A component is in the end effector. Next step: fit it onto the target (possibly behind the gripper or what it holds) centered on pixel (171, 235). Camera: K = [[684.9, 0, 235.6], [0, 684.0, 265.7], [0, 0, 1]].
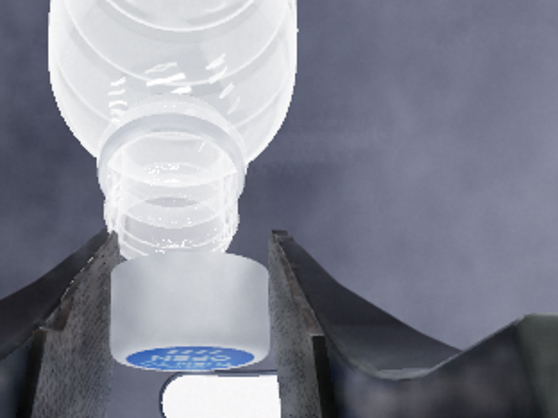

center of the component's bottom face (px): x=190, y=276
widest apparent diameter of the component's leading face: 158 px
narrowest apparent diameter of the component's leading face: 48 px
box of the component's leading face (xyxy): [110, 250, 268, 298]
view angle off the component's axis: 72°
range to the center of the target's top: 13.8 cm
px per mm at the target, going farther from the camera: 3.3
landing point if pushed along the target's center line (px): x=189, y=246
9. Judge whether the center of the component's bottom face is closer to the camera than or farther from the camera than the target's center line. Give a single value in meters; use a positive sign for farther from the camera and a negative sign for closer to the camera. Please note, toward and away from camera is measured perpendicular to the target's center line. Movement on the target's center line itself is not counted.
0.0035
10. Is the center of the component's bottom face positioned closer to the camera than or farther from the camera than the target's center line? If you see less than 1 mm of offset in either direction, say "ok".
farther
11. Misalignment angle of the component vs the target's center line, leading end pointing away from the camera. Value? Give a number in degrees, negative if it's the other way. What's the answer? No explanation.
-20
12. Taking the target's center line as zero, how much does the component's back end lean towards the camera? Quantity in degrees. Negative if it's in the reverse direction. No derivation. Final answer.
-20
